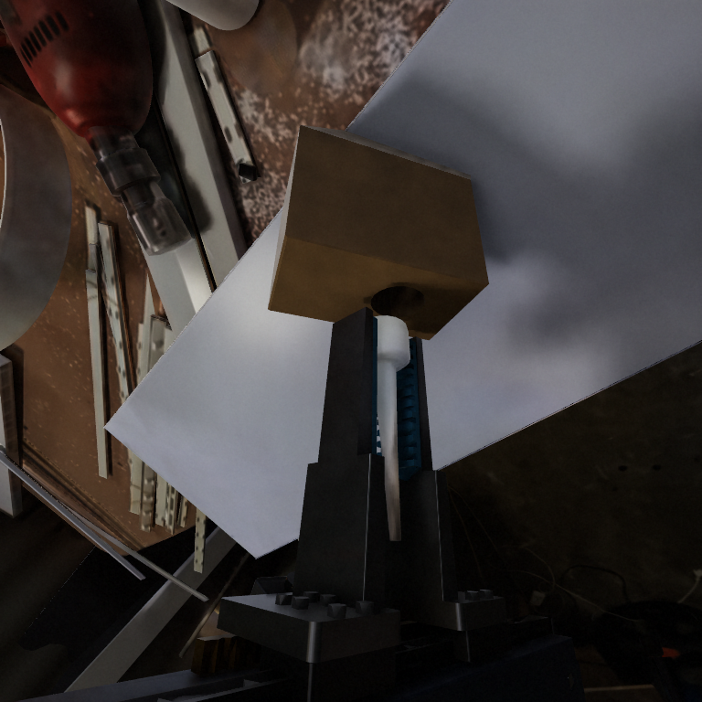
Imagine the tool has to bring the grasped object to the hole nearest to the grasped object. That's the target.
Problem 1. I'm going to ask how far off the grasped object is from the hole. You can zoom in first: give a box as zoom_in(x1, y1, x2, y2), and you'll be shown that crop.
zoom_in(210, 240, 540, 570)
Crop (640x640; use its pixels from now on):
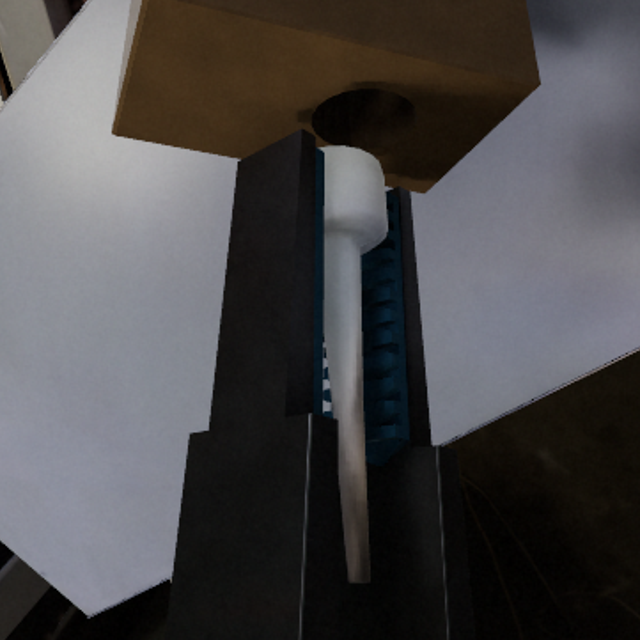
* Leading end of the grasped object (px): (332, 174)
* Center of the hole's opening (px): (363, 121)
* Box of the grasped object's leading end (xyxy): [282, 145, 382, 200]
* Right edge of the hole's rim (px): (417, 118)
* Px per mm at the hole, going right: 5.1
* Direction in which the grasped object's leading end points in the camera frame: [-0.02, -0.87, 0.50]
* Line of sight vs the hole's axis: 55°
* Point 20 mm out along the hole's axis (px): (367, 210)
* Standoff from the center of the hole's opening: 11.9 mm
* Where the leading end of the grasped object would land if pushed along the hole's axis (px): (331, 123)
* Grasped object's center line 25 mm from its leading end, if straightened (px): (334, 296)

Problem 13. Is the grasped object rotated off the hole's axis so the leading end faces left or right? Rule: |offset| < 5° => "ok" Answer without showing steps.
ok

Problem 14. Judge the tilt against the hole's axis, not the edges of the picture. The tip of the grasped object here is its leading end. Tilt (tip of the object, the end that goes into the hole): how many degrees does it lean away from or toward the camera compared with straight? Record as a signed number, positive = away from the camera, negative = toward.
2°

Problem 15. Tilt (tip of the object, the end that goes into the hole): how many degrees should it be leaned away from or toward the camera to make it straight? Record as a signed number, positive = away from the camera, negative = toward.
-2°
